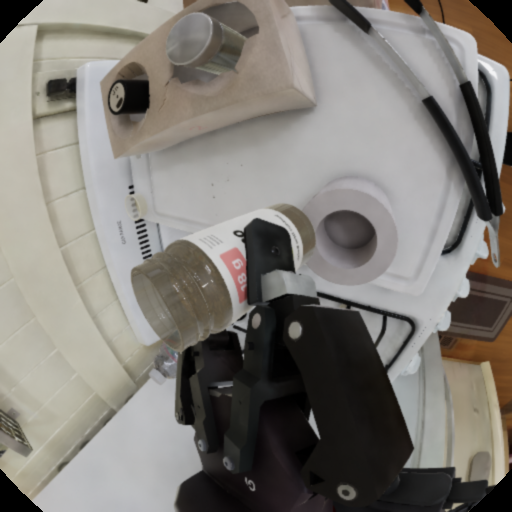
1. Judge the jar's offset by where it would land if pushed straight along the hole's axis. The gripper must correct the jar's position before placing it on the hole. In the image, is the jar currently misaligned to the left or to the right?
To the left
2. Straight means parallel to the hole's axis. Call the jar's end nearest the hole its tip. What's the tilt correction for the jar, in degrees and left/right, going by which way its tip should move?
12° left
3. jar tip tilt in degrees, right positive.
12
